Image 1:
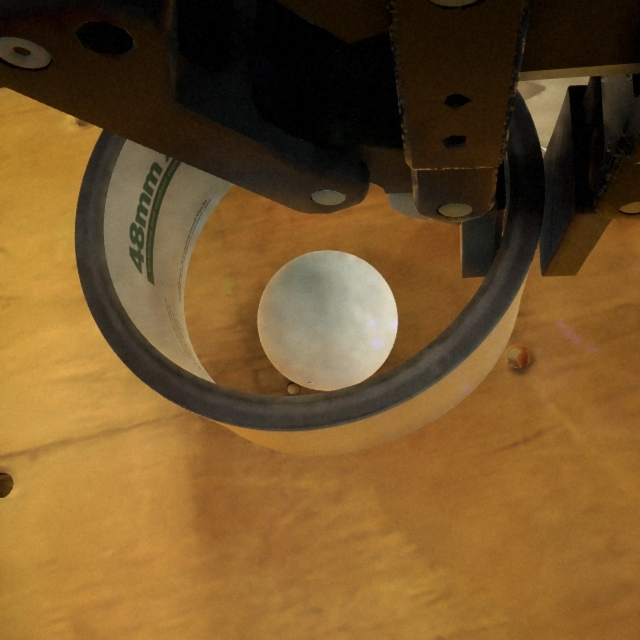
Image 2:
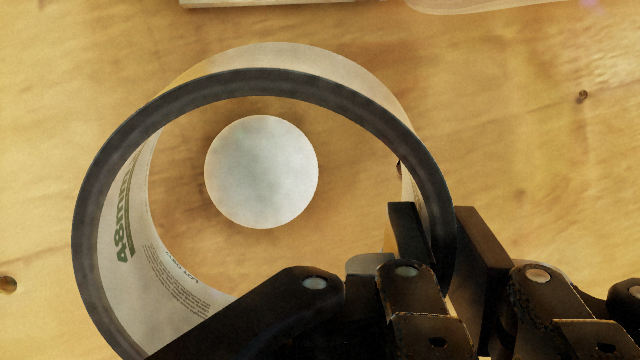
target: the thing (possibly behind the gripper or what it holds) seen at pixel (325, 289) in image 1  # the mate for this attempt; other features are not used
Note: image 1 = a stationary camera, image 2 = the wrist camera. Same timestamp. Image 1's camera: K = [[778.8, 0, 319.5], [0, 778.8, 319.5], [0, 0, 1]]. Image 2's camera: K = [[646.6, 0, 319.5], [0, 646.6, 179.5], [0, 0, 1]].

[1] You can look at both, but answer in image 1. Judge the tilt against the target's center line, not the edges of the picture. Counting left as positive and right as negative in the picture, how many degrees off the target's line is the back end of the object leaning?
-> 8°

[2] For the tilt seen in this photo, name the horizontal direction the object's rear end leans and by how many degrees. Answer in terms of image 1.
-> Left, 8°

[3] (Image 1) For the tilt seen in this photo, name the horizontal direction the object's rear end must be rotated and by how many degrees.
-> Right, 8°

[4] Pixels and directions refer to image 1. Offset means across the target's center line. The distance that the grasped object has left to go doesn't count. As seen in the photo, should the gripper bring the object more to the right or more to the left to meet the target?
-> It should bring it more to the left.

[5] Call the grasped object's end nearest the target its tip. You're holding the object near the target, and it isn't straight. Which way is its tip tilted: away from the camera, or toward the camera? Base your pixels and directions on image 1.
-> away

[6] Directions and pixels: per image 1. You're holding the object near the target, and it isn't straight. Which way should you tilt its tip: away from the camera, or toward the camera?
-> toward
